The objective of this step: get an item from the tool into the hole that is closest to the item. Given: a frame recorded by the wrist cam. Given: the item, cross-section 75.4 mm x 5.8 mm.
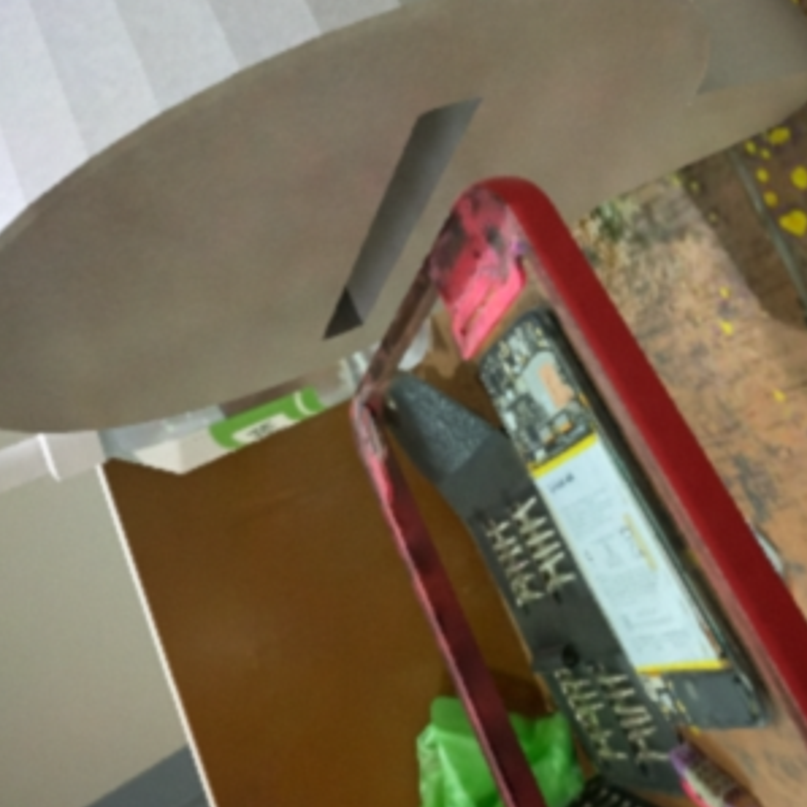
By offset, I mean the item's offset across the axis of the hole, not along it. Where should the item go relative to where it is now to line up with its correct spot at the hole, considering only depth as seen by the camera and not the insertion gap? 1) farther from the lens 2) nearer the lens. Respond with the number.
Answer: 1

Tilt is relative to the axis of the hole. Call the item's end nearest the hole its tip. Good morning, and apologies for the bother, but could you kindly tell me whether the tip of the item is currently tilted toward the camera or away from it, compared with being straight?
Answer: Away

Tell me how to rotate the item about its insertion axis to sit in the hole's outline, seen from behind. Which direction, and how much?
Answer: Counterclockwise, 5 degrees

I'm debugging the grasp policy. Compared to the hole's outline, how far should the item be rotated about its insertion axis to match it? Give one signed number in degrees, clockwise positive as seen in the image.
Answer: -5°
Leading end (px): [410, 304]
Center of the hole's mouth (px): [384, 246]
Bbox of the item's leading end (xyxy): [345, 164, 504, 403]
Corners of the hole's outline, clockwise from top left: [419, 112], [484, 95], [363, 325], [320, 342]
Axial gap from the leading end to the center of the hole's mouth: 11 mm
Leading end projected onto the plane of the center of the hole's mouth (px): [379, 241]
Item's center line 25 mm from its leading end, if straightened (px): [487, 459]
